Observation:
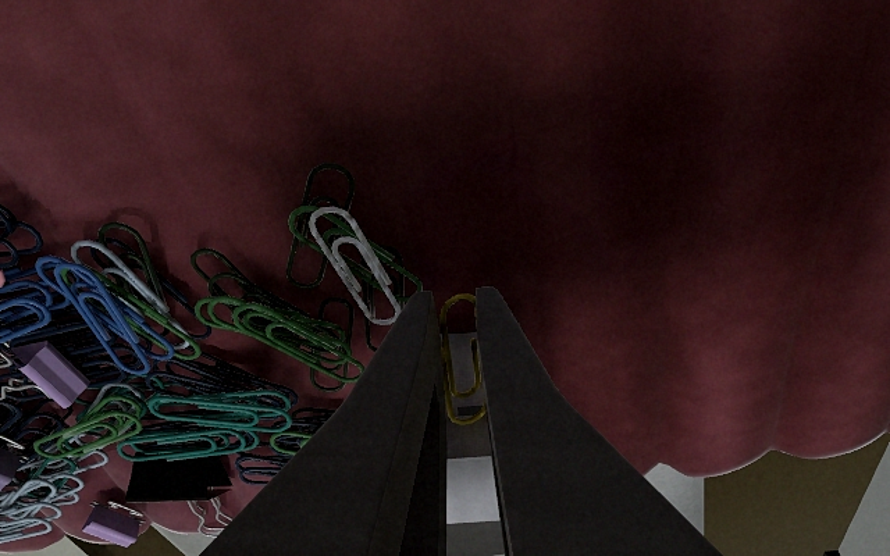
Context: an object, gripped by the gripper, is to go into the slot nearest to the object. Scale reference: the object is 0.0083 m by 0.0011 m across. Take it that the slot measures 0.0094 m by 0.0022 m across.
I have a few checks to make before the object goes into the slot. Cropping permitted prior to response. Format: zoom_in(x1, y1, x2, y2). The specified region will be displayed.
zoom_in(390, 270, 610, 490)
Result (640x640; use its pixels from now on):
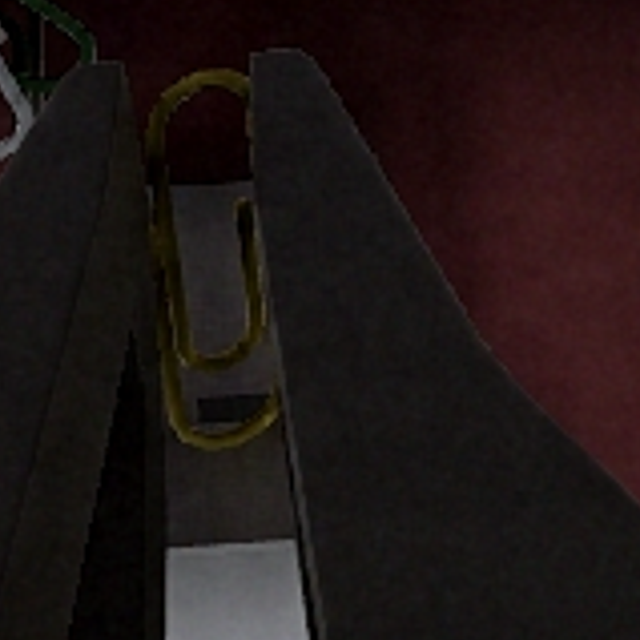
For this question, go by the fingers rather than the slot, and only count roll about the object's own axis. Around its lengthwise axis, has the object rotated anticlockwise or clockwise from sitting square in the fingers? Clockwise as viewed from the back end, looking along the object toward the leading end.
Anticlockwise
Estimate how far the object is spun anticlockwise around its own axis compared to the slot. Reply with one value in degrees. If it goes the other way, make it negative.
21.3
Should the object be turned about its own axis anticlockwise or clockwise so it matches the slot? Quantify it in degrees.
21.3° clockwise
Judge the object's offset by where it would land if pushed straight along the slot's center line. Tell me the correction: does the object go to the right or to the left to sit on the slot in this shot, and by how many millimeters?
To the right, 1.9 millimeters
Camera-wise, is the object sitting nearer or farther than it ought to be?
nearer
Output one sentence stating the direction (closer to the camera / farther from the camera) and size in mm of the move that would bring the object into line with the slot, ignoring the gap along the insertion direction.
Move it 3.2 mm farther from the camera.
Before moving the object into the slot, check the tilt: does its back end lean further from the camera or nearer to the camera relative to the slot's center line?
Further
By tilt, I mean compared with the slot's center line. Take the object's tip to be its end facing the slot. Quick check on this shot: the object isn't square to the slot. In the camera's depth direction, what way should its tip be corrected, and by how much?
Away from the camera, 5.3°
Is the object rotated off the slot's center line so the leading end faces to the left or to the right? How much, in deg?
0.8° right
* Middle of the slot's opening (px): (262,406)
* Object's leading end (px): (236,442)
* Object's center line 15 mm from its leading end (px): (214,270)
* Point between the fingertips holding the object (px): (199,133)
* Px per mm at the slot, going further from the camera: 12.3
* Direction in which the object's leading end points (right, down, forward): [0.11, 0.81, 0.57]
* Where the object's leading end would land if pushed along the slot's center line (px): (237,449)
